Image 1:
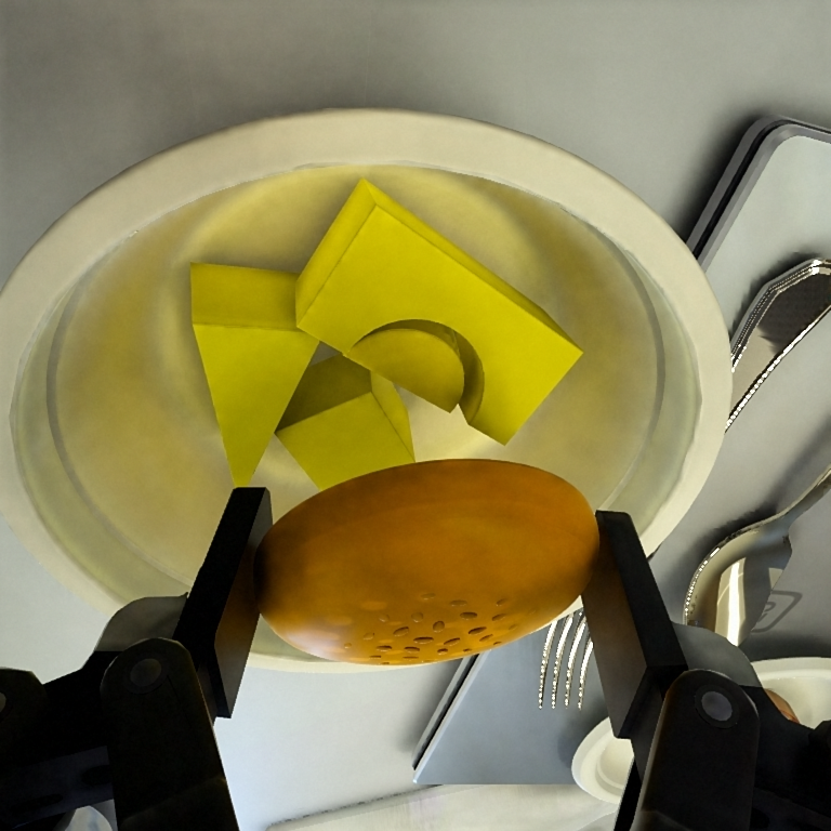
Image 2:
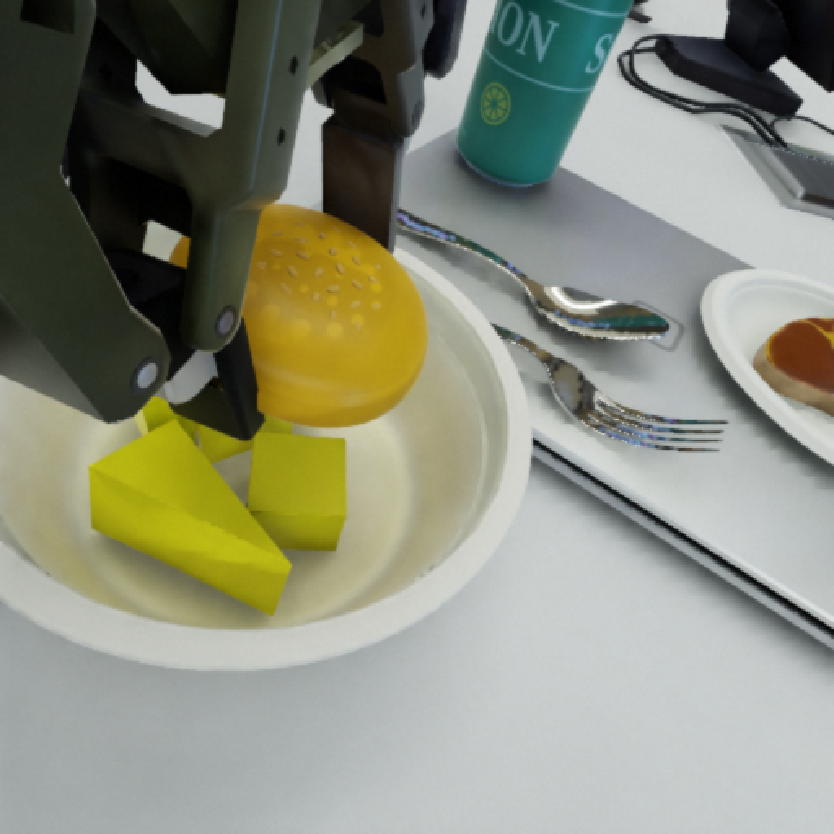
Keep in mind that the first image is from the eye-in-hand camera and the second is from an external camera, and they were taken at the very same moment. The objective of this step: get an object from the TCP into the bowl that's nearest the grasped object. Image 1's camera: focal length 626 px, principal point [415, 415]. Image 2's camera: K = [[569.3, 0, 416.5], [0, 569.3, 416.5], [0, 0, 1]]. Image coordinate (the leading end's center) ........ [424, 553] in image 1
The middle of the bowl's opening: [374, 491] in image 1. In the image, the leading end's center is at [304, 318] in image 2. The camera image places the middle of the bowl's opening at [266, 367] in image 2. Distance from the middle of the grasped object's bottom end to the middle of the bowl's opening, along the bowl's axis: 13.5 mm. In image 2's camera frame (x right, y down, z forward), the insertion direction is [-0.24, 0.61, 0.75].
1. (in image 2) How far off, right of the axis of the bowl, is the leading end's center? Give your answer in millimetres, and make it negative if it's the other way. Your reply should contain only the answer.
9
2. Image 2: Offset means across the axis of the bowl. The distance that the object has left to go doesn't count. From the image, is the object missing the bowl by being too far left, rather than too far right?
No
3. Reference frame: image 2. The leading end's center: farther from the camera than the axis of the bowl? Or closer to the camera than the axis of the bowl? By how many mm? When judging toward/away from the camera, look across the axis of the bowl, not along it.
farther, 7 mm
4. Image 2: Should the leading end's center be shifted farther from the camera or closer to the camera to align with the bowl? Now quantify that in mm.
closer, 7 mm
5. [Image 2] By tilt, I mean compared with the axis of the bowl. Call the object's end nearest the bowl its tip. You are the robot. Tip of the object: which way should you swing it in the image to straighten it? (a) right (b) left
a
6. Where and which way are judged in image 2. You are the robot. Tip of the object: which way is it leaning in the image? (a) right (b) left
b
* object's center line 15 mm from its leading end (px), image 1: [435, 623]
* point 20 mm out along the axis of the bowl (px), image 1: [380, 566]
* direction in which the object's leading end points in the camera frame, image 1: [-0.13, -0.77, 0.62]
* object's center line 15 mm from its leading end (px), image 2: [321, 277]
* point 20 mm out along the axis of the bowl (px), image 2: [269, 312]
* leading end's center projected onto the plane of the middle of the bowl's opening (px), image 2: [299, 353]
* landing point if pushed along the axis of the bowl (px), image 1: [417, 505]
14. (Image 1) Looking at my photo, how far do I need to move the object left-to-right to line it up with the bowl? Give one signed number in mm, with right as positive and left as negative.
-9 mm
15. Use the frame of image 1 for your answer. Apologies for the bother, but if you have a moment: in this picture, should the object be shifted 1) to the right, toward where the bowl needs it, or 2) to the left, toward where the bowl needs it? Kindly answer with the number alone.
2
